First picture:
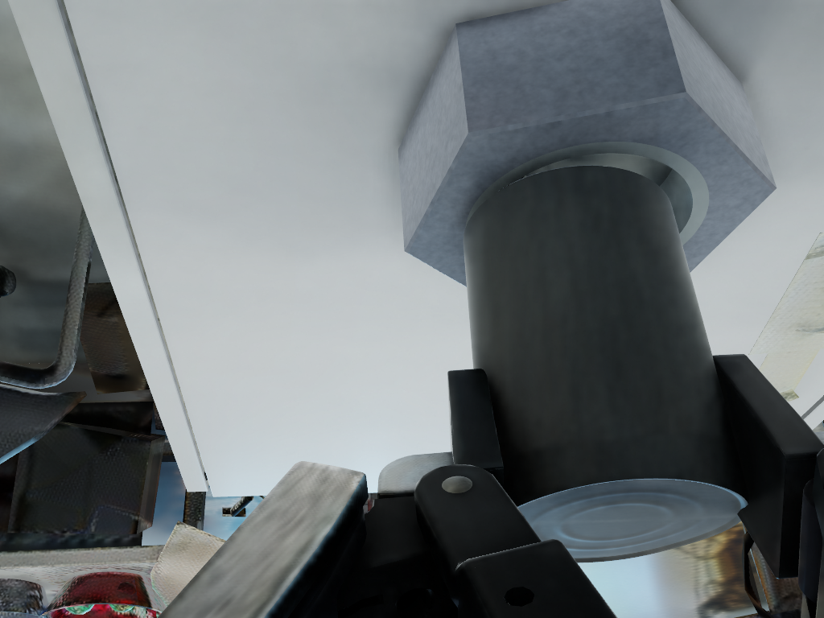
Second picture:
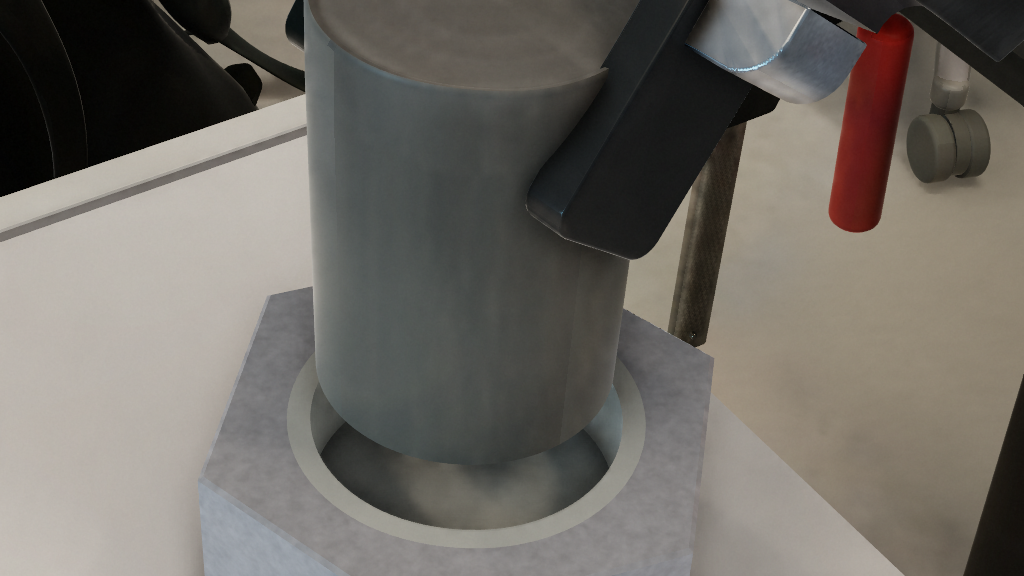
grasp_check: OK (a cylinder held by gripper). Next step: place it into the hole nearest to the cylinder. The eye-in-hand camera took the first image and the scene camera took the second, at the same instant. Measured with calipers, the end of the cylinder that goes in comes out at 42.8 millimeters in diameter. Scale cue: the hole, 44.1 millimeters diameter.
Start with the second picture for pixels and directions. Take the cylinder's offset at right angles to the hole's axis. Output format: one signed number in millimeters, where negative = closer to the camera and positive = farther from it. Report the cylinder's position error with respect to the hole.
6
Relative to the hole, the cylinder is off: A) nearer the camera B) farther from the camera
B
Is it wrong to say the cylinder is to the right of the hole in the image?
Yes
